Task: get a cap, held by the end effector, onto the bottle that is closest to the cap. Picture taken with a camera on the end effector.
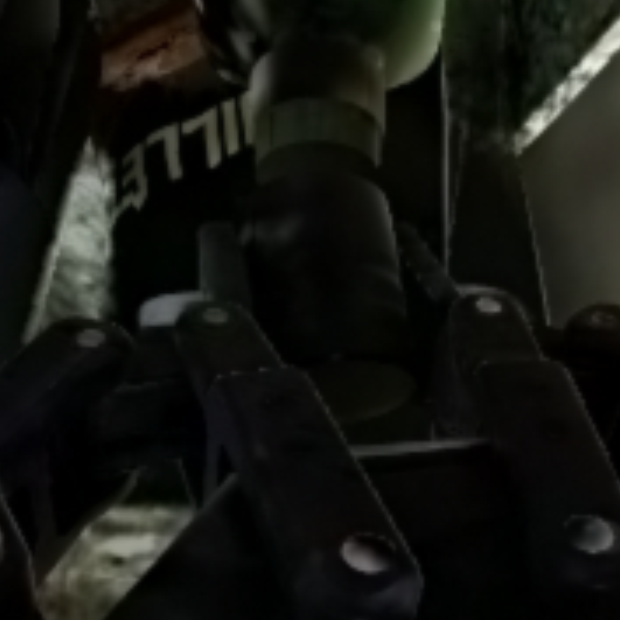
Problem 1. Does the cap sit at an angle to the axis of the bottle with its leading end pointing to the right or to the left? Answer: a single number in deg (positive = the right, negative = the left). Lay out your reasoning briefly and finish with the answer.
Leading end at x=310, y=219
30 mm back along its center line: x=328, y=358
If it were straight, that would be at x=304, y=364
The difference has a component of 23.0 px to the right
At about 5.61 px/mm, that's 23.0 / 5.61 = 4.1 mm
Its rear end leans asin(4.1 / 30) = 8° that way, so its leading end points to the left
Final answer: -8
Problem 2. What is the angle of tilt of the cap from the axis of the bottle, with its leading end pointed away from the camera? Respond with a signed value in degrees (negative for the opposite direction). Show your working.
If it were straight, the cap would be seen about 60° from end-on
It's seen about 56° from end-on
Its rear end leans 60 - 56 = 4° nearer to the camera, so its leading end points further from the camera
Final answer: 4
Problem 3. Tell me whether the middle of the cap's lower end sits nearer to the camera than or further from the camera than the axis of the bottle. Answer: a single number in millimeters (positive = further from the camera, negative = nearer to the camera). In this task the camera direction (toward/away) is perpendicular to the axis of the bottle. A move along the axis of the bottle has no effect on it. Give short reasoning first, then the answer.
Leading end at x=310, y=219, bottle at x=316, y=176
Gap along the axis ≈ 18.6 mm
Pushed straight on, it lands at x=311, y=141
Its miss has a component of 35.3 px nearer to the camera
Scale that way ≈ 2.63 px/mm
Offset = 35.3 / 2.63 = 13.4 mm
Final answer: -13.4
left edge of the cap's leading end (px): x=231, y=226
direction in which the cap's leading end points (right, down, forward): [-0.02, -0.81, 0.59]
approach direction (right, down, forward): [0.11, -0.86, 0.50]
